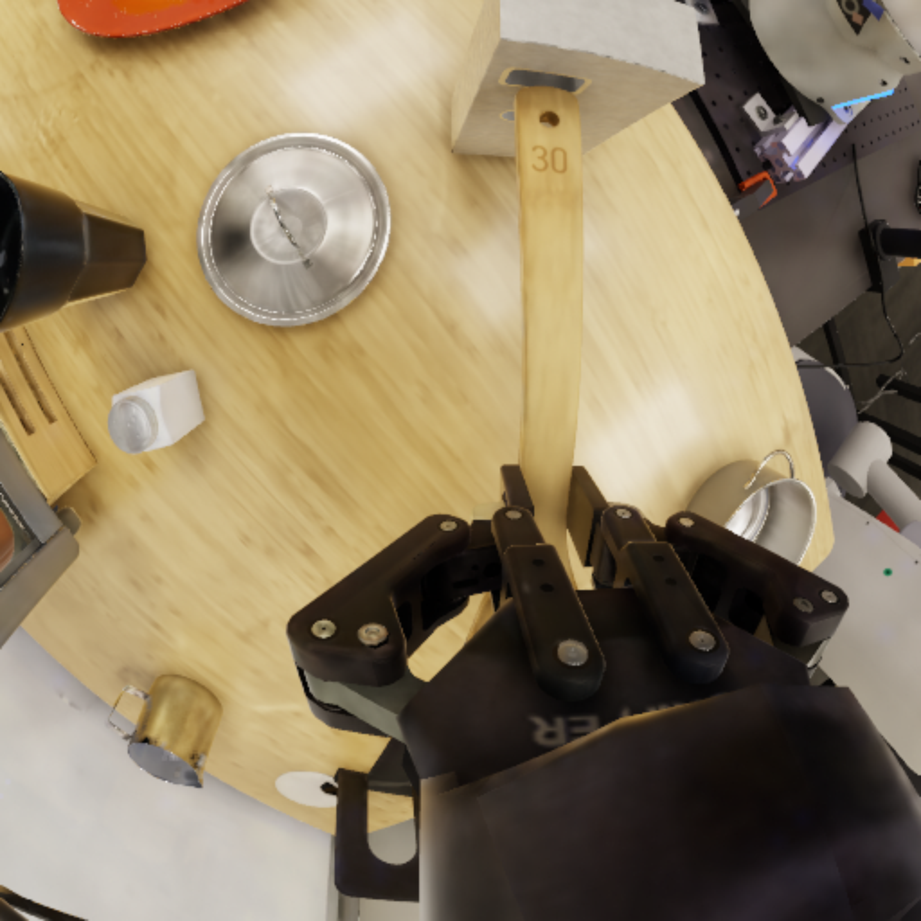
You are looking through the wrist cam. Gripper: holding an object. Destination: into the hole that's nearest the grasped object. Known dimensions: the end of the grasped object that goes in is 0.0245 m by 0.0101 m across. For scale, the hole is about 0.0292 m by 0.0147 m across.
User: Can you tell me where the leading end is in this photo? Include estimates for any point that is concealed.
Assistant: (545, 90)

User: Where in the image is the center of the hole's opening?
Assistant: (544, 80)

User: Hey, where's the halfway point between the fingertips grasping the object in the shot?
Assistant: (540, 487)

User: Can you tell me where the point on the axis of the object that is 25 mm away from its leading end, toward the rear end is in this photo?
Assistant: (547, 142)

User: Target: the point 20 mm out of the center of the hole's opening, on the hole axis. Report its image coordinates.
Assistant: (545, 125)

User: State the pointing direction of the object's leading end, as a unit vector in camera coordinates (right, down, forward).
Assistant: [0.01, -0.98, -0.22]

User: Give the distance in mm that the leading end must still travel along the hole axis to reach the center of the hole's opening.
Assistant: 2.5 mm

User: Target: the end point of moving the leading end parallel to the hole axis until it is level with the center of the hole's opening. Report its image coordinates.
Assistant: (545, 84)

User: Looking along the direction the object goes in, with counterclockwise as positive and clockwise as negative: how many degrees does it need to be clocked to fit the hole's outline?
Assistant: -6.7°

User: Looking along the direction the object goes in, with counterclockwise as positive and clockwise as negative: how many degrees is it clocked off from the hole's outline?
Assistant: 6.7°

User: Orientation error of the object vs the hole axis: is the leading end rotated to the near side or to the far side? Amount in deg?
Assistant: 8.4 degrees to the far side

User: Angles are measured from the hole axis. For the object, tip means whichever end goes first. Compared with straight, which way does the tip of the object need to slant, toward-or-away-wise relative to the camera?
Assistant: Toward the camera

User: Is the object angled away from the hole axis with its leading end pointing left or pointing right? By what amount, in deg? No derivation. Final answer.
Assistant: 1.1 degrees left

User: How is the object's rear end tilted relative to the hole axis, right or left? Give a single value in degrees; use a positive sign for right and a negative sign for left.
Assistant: +1.1

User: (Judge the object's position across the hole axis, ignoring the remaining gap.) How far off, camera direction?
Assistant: 3.8 mm too far from the camera.

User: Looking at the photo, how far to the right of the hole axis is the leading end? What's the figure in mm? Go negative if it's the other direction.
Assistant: 0.0
